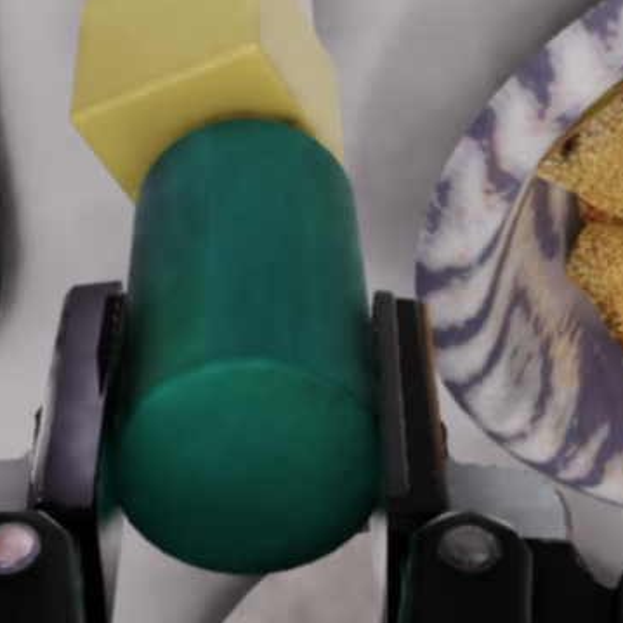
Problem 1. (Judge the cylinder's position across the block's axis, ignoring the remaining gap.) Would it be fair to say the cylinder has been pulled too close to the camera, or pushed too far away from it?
pushed

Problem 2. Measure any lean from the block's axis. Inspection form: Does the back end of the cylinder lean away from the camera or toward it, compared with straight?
The back end leans 14.1° toward the camera.

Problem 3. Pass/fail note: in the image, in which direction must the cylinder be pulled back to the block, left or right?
Left
